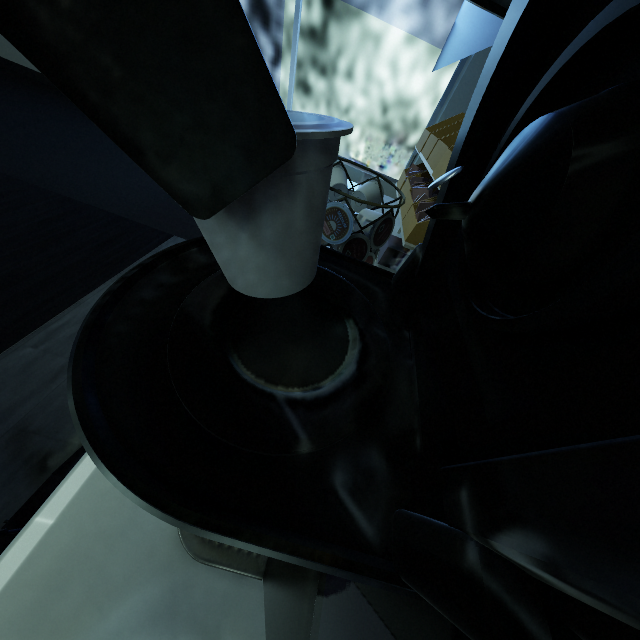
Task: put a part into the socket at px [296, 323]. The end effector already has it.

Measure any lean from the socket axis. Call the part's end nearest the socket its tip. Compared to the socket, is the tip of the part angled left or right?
Right.
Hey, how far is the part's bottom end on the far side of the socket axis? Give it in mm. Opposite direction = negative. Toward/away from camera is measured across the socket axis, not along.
21.0
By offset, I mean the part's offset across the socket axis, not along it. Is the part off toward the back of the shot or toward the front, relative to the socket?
Toward the back
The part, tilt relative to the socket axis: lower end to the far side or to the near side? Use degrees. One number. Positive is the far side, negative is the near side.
-3
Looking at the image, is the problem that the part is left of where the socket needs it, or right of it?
It's left of it.
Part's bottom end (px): (273, 269)
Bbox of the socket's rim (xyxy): [220, 276, 358, 395]
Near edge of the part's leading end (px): (264, 299)
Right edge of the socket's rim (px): (359, 333)
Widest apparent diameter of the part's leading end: 90 px
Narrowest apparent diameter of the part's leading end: 53 px
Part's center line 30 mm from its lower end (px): (259, 184)
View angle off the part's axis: 55°
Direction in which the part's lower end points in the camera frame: [-0.06, 0.63, 0.77]
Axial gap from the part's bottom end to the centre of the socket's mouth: 7.2 mm
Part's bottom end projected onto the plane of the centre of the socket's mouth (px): (272, 281)
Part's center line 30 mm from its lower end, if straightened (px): (279, 190)
